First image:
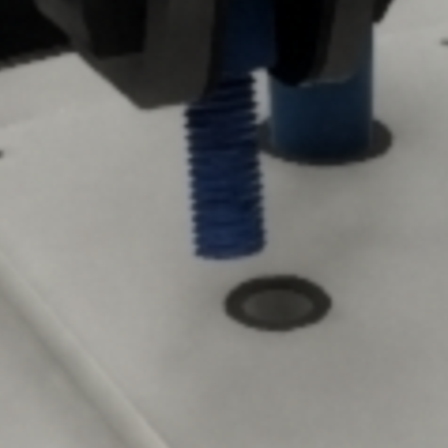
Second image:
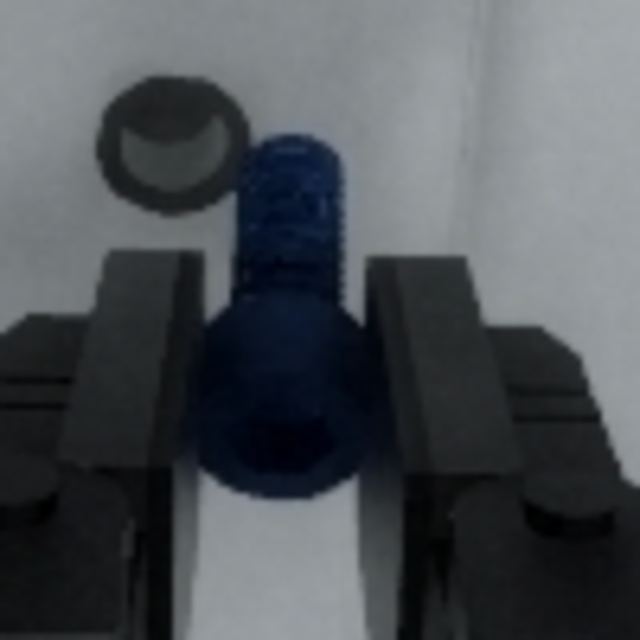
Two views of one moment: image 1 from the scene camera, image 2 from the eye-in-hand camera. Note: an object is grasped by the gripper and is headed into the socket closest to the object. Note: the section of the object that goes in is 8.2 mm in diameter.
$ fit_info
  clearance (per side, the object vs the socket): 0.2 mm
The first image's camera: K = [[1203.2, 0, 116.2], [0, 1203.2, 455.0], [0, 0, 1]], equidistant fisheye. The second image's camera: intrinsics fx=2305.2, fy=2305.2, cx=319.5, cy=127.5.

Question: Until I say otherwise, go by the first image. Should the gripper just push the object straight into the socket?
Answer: No. Tilt the object's back end 16° nearer to the camera, pivoting on its leading end. Move the object 5 mm to the right and 7 mm further from the camera. Then guide it straight in.
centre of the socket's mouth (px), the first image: (277, 302)
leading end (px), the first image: (230, 251)
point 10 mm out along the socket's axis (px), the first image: (276, 230)
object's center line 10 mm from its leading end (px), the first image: (224, 163)
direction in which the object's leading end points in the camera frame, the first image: [0.09, 0.92, 0.39]
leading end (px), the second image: (290, 170)
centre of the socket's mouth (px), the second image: (174, 146)
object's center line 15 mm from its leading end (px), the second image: (285, 302)
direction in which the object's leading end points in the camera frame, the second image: [0.02, -0.62, 0.78]
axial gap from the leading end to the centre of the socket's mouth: 11 mm
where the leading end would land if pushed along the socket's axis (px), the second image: (275, 111)
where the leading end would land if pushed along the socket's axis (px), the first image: (233, 334)
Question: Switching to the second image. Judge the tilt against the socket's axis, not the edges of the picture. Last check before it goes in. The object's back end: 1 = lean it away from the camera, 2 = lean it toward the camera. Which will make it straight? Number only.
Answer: 2
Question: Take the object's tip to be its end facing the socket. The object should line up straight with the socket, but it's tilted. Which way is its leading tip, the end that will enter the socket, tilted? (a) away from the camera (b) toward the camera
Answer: b
